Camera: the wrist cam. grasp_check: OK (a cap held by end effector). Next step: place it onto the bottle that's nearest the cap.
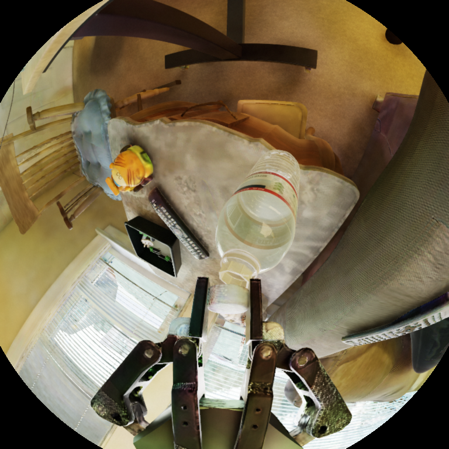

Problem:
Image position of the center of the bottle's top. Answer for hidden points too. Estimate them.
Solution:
(233,280)

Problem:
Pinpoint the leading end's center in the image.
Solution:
(228,292)

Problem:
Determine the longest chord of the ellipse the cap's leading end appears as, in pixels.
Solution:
44 px

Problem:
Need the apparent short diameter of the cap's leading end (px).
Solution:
16 px

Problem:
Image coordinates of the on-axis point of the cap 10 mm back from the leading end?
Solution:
(227,307)

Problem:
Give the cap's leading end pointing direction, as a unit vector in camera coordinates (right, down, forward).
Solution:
[0.05, -0.71, 0.70]

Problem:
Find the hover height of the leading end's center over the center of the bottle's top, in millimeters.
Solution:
9 mm

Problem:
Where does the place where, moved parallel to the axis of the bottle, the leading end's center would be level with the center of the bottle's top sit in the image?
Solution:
(233,281)

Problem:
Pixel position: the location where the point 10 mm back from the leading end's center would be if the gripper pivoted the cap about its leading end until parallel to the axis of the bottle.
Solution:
(221,306)

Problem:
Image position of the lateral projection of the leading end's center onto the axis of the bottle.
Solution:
(228,292)

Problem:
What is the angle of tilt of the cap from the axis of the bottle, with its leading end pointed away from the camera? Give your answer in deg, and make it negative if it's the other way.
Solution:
0

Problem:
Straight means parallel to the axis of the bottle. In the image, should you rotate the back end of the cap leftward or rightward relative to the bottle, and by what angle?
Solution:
Leftward, 20°
